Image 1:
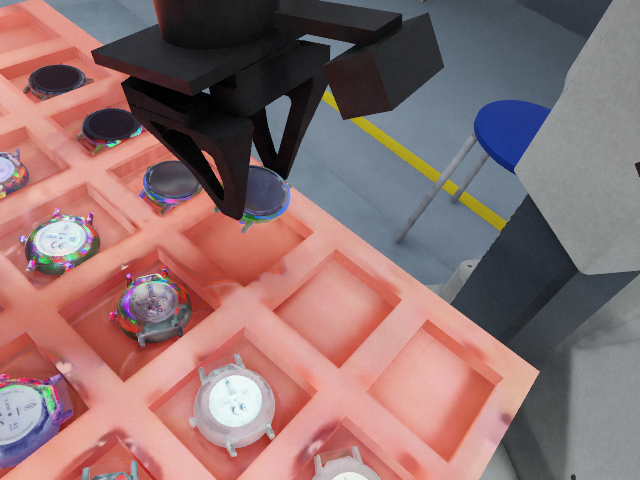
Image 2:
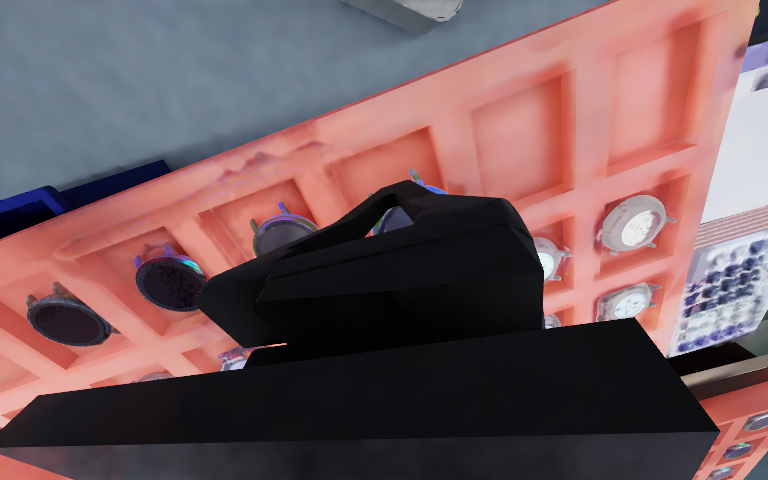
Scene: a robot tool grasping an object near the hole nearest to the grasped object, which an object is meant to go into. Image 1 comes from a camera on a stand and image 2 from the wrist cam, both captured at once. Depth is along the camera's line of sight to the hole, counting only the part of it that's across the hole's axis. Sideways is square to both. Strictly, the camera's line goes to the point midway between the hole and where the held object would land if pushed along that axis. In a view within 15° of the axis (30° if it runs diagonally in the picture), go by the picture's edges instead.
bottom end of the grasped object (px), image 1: (253, 200)
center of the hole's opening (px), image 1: (250, 232)
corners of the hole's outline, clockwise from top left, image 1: (180, 233), (254, 186), (314, 232), (244, 288)
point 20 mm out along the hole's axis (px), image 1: (252, 212)
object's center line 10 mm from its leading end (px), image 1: (256, 190)
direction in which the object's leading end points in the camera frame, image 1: [-0.27, 0.55, 0.79]
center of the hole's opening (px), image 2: (399, 201)
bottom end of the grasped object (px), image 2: (411, 225)
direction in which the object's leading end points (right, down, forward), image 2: [-0.24, -0.43, 0.87]
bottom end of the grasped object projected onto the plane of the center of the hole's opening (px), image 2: (400, 201)
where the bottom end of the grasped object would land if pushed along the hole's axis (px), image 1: (250, 233)
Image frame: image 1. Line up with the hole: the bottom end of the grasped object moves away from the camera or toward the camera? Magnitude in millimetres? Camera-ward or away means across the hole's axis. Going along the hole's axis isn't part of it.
away, 1 mm
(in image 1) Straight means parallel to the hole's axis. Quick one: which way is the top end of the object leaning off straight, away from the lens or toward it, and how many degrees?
Toward the lens, 5.2°
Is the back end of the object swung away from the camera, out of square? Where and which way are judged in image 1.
No
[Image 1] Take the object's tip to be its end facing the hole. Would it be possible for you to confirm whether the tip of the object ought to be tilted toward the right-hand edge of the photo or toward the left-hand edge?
It ought to be tilted toward the right-hand edge.
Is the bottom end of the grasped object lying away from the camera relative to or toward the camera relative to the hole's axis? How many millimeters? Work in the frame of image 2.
0 mm
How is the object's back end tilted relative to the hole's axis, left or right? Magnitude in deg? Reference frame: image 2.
right, 7.2°
